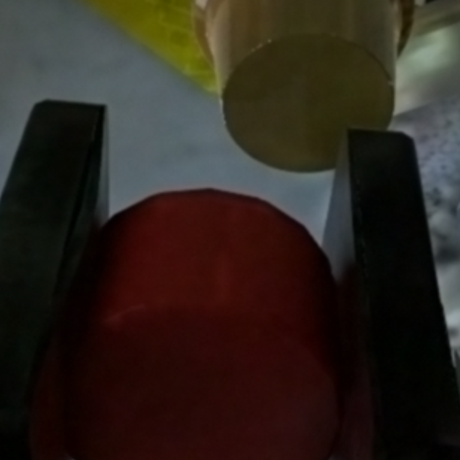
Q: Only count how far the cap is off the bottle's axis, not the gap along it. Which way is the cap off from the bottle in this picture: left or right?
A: left
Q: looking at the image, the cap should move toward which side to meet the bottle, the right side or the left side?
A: the right side
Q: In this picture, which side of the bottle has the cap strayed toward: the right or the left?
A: It has strayed toward the left.
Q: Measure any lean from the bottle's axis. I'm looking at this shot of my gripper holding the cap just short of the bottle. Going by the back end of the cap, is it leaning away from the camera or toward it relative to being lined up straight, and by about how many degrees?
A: Toward the camera, 4.7°
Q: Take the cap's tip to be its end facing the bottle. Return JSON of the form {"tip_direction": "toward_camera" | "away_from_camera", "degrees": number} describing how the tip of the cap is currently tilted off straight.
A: {"tip_direction": "away_from_camera", "degrees": 4.7}
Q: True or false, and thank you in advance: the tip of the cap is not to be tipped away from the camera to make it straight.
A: True
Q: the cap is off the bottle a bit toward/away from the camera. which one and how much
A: away, 4.9 mm
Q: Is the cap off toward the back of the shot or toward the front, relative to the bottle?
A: Toward the back
